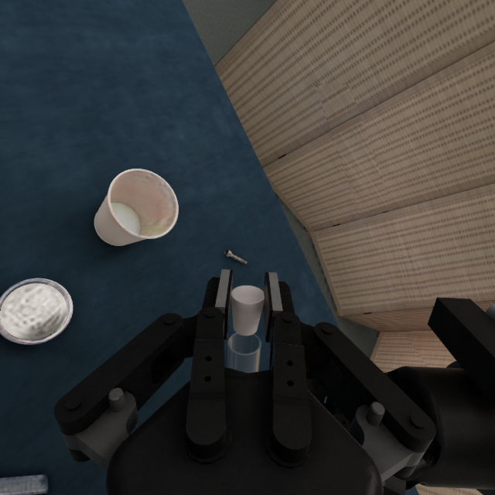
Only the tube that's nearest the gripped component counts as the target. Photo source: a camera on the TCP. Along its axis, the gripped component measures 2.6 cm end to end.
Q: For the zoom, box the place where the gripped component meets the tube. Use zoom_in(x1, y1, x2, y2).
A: zoom_in(200, 260, 300, 360)
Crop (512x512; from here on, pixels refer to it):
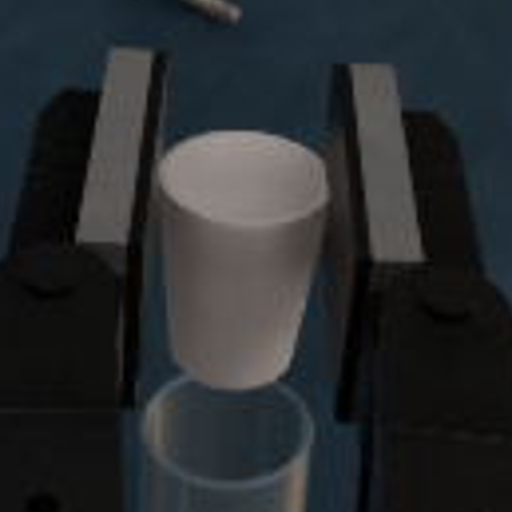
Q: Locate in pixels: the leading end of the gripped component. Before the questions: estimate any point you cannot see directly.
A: [230, 353]
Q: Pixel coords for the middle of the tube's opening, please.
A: [227, 422]
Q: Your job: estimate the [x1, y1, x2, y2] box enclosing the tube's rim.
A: [150, 371, 302, 477]
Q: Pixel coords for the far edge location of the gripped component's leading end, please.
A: [232, 314]
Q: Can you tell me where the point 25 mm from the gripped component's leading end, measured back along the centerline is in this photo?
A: [245, 182]
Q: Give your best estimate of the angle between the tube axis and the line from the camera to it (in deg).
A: 48°
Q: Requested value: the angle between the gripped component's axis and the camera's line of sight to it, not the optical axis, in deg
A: 52°
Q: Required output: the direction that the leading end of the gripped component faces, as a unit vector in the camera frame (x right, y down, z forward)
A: [-0.07, 0.91, 0.41]
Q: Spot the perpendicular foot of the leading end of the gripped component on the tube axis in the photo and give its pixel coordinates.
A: [229, 388]
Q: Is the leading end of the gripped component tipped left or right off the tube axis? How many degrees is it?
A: Left, 1°
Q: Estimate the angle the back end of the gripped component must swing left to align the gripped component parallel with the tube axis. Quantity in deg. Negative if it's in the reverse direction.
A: +1
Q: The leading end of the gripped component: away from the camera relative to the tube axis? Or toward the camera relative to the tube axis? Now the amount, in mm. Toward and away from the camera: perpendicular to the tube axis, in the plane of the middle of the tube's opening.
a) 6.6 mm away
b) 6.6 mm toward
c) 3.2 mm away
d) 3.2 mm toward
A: a
